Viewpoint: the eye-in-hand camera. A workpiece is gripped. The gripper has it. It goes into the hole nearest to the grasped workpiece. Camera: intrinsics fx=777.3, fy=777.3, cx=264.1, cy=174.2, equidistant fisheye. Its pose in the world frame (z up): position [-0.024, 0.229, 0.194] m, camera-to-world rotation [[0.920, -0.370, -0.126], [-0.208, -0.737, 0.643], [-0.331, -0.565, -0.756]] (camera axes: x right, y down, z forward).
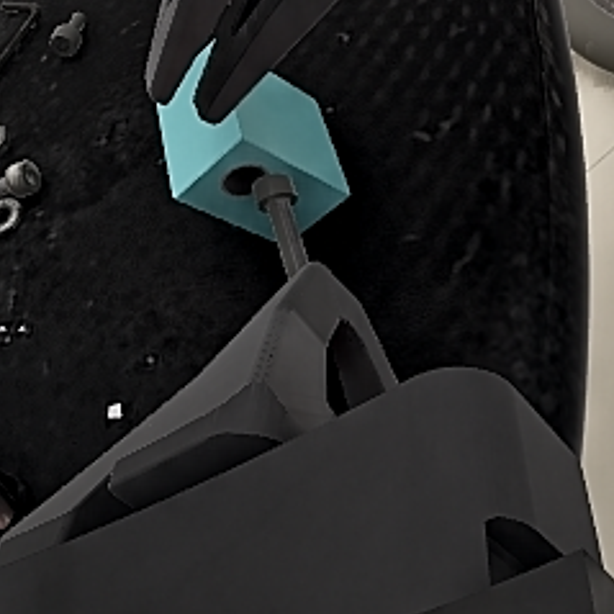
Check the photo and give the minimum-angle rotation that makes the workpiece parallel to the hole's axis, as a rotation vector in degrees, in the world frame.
[-9, 0, 1]
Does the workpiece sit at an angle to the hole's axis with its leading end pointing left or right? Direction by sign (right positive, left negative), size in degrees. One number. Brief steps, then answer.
Leading end at (271, 181)
10 mm back along its center line: (283, 224)
If it were straight, that would be at (282, 220)
The difference has a component of 0.5 px right
At about 5.11 px/mm, that's 0.5 / 5.11 = 0.1 mm
Its tail end leans asin(0.1 / 10) = 1° that way, so its leading end points left
=> -1
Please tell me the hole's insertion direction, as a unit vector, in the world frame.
[0.00, 1.00, 0.00]
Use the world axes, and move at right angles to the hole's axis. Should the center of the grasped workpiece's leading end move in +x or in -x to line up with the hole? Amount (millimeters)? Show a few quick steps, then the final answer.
Move right ≈ -5.0 mm, along [0.98, 0.00, -0.18]
Move away from the camera ≈ 0.3 mm, along [-0.18, 0.00, -0.98]
x: -5.0 × 0.98 + 0.3 × -0.18 = -5.0 mm
=> -x, 5.0 mm
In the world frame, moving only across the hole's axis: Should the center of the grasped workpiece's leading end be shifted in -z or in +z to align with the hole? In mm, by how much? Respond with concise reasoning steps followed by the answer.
Move right ≈ -5.0 mm, along [0.98, 0.00, -0.18]
Move away from the camera ≈ 0.3 mm, along [-0.18, 0.00, -0.98]
z: -5.0 × -0.18 + 0.3 × -0.98 = 0.6 mm
=> +z, 0.6 mm
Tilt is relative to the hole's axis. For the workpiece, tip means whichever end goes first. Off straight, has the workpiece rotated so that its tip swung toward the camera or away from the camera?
Toward the camera
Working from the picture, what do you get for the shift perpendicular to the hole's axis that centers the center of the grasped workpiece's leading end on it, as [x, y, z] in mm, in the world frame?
[-5.0, 0.0, 0.6]
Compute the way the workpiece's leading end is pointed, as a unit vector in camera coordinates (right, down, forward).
[-0.24, -0.82, 0.51]
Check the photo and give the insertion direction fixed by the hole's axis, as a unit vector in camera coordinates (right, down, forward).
[-0.21, -0.74, 0.64]
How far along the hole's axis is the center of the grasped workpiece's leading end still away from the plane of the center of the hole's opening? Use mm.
2.3 mm
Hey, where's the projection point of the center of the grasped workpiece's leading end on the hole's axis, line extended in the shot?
(247, 189)
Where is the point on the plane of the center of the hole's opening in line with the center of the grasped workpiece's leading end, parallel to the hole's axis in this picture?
(268, 173)
